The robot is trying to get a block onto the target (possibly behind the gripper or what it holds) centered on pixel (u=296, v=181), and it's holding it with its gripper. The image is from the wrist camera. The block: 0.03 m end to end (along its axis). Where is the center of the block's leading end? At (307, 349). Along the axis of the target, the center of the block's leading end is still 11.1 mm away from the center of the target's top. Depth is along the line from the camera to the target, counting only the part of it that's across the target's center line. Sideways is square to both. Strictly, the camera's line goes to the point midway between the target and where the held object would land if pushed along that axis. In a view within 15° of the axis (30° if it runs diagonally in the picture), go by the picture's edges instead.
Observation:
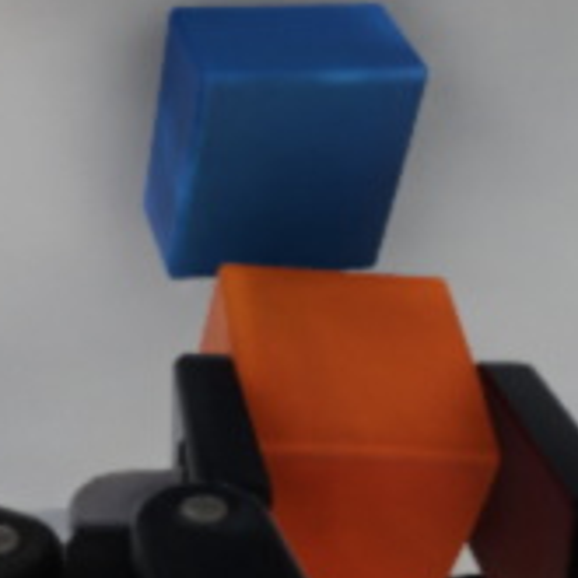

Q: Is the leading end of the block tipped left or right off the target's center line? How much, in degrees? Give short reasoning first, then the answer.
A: Leading end at (307, 349)
30 mm back along its center line: (348, 536)
If it were straight, that would be at (391, 526)
The difference has a component of 43.2 px left
At about 8.76 px/mm, that's 43.2 / 8.76 = 4.9 mm
Its back end leans asin(4.9 / 30) = 9° that way, so its leading end points right
So: 9° right
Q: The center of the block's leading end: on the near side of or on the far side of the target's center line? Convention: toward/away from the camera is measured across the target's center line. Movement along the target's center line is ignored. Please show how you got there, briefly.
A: Leading end at (307, 349), target at (296, 181)
Gap along the axis ≈ 11.1 mm
Pushed straight on, it lands at (281, 294)
Its miss has a component of 95.8 px to the far side
Scale that way ≈ 5.45 px/mm
Offset = 95.8 / 5.45 = 17.6 mm
So: Far side
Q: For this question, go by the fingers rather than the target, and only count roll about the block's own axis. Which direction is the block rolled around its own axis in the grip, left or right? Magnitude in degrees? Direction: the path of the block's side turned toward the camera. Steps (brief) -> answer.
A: Across its leading end, its midline runs from (198, 343) to (416, 356)
Square in the fingers, that would run from (196, 350) to (418, 349)
So it's rolled about 5° right
So: 5° right
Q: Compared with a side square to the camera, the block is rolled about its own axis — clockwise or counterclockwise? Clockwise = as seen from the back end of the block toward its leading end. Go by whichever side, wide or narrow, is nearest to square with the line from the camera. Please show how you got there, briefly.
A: Across its leading end, its midline runs from (198, 343) to (416, 356)
Square to the camera, that would run from (198, 370) to (419, 328)
So it's rolled about 21° clockwise
So: Clockwise
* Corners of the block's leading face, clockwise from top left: (218, 259), (448, 274), (387, 430), (180, 418)
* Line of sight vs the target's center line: 42°
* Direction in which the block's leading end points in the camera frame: [0.01, -0.66, 0.76]
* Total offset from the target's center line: 19.5 mm
